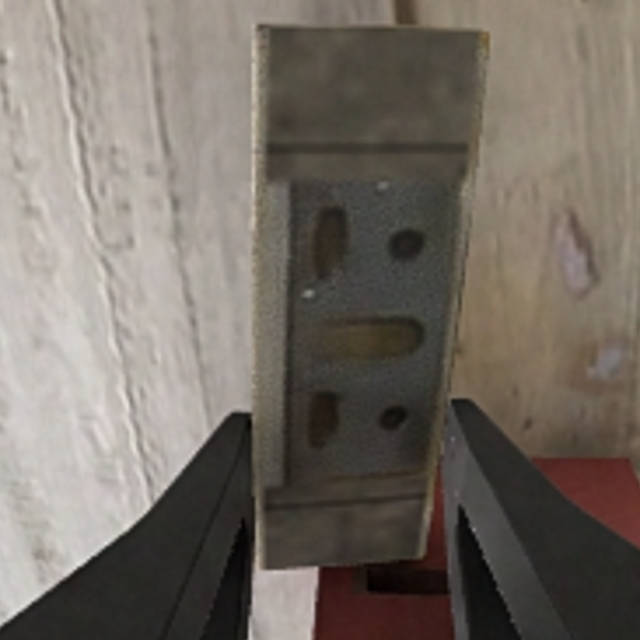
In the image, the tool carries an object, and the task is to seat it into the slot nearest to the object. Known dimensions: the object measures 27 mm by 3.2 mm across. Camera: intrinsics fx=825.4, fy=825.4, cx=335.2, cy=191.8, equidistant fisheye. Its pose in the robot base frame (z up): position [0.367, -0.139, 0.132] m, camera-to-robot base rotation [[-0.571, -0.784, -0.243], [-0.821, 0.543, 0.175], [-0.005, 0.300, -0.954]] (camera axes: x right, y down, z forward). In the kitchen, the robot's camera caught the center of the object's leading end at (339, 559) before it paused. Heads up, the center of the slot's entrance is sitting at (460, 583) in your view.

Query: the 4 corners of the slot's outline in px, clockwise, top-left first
(366, 567), (548, 571), (554, 595), (366, 592)
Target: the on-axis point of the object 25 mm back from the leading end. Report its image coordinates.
(348, 438)
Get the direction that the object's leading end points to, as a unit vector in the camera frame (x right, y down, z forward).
[-0.05, 0.93, 0.36]
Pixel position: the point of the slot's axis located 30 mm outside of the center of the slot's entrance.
(488, 428)
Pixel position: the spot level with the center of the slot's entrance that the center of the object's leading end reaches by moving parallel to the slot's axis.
(339, 565)
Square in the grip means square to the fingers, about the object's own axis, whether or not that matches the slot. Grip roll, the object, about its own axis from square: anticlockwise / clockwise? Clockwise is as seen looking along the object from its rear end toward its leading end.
Anticlockwise
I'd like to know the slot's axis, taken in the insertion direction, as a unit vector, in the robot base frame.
[-0.79, 0.61, 0.00]
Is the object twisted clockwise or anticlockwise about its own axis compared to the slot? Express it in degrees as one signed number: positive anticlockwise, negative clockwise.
12
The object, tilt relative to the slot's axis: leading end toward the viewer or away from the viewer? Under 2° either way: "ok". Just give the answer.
Away
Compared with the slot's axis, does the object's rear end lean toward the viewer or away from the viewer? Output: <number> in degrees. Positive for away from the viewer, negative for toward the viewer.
-4
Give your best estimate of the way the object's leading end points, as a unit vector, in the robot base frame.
[-0.79, 0.61, -0.06]
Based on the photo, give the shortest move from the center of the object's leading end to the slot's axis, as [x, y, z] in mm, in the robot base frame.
[-11.7, -15.0, 3.7]
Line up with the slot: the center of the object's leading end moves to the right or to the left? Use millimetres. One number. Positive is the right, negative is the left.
19.3
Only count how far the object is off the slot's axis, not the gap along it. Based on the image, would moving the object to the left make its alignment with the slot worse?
Yes
